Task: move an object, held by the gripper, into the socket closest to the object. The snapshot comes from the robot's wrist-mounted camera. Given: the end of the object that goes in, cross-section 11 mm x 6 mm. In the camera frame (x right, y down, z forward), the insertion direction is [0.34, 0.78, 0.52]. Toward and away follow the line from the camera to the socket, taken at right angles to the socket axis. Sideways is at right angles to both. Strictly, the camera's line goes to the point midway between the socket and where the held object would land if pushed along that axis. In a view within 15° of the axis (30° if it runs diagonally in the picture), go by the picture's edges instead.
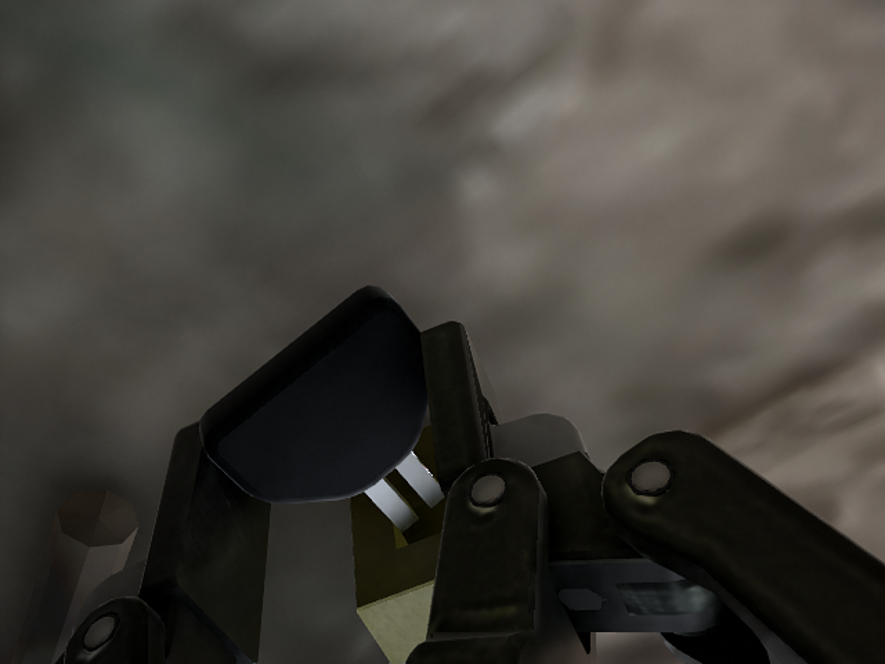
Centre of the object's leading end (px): (419, 505)
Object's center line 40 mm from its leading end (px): (294, 364)
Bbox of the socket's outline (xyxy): [392, 492, 464, 549]
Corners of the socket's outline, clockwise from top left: (392, 516), (457, 492), (464, 523), (396, 549)
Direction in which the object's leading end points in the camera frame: [0.51, 0.70, 0.50]
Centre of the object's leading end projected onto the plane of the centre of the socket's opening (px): (424, 514)
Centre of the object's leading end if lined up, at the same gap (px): (422, 511)
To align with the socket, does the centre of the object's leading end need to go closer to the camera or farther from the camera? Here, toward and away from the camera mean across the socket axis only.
Closer
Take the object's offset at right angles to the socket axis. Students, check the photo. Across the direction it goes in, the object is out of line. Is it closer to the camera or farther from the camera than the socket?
Farther
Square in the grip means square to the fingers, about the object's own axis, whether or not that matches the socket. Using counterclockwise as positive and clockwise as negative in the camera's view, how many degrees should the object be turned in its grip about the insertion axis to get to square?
-20°
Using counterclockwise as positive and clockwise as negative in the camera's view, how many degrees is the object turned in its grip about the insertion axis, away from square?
+20°
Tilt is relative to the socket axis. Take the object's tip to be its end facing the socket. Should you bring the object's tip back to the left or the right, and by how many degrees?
The left, 11°
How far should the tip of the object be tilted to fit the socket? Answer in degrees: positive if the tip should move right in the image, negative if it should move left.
-11°
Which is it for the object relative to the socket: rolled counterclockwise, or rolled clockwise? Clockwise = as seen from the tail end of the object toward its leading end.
Counterclockwise
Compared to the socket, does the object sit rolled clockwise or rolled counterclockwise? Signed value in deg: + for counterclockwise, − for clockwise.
+17
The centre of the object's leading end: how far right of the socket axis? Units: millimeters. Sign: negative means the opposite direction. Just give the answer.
0
